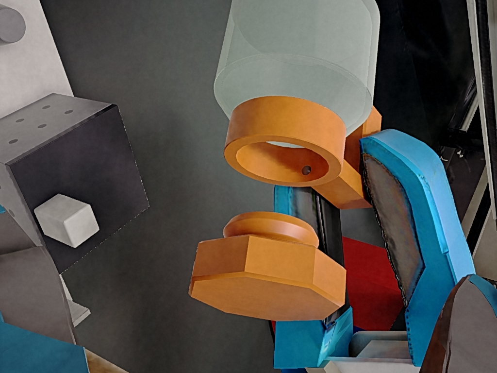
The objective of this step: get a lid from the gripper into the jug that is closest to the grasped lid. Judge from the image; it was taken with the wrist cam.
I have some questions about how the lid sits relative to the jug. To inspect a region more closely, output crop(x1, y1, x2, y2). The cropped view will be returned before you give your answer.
crop(140, 130, 380, 370)
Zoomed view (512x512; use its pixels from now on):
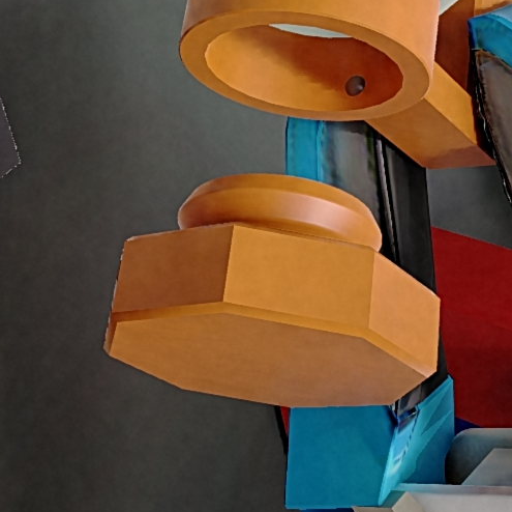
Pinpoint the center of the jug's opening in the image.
[303, 71]
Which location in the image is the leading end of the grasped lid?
[281, 213]
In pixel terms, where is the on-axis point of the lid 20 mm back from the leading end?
[264, 345]
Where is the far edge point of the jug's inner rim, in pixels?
[297, 108]
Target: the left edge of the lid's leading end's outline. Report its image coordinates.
[184, 200]
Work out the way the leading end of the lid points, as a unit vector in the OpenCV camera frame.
[0.13, -0.88, 0.45]
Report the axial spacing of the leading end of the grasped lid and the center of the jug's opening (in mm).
24.3 mm
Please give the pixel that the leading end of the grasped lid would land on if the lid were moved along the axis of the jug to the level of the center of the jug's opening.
[303, 65]
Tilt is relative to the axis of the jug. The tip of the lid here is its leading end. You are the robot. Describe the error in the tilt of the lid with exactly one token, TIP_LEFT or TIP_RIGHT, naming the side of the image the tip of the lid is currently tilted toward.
TIP_LEFT
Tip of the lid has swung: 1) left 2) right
1
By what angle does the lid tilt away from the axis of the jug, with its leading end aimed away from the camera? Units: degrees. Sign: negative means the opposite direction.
6
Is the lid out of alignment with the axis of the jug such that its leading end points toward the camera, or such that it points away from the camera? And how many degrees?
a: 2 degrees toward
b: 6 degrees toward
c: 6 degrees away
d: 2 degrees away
c
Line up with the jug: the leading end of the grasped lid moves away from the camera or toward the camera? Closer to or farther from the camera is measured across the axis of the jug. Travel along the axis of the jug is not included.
away
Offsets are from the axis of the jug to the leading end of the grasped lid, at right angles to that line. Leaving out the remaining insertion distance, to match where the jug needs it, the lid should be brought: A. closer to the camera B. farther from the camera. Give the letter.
B
